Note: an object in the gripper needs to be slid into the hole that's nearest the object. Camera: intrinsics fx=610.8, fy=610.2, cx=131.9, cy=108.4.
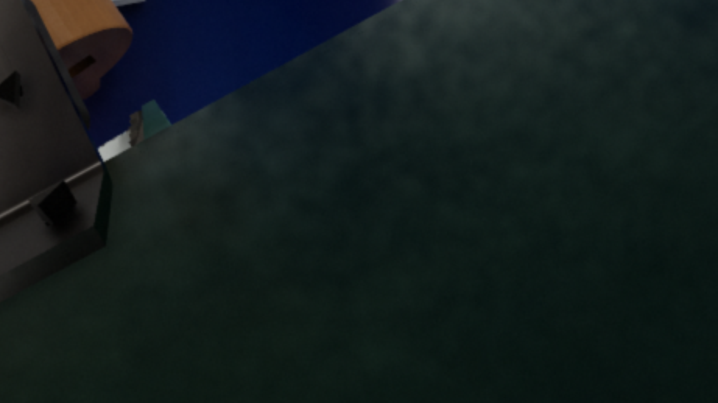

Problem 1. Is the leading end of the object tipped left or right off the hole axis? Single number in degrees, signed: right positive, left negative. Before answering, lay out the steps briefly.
Leading end at (112, 142)
10 mm back along its center line: (128, 173)
If it were straight, that would be at (131, 171)
The difference has a component of 3.4 px left
At about 3.54 px/mm, that's 3.4 / 3.54 = 1.0 mm
Its rear end leans asin(1.0 / 10) = 6° that way, so its leading end points right
So: +6
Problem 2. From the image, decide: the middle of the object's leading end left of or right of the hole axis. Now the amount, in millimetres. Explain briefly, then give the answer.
Leading end at (112, 142), hole at (62, 79)
Gap along the axis ≈ 22.6 mm
Pushed straight in, it lands at (71, 79)
Its miss has a component of 7.7 px right
Scale that way ≈ 3.46 px/mm
Offset = 7.7 / 3.46 = 2.2 mm
So: Right, 2.2 mm
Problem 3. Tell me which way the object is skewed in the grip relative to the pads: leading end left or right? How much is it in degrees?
Unclear from this view: somewhere between 23° left and 6° right. A closer look or another angle would help.
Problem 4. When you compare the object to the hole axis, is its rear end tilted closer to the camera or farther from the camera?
Closer
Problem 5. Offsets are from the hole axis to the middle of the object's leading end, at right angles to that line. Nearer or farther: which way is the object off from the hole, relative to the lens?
Farther
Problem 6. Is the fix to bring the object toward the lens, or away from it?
Toward the lens, 5.2 mm.
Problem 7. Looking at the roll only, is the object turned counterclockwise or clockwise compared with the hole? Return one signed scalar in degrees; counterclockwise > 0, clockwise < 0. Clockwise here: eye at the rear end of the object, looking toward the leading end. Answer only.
+2
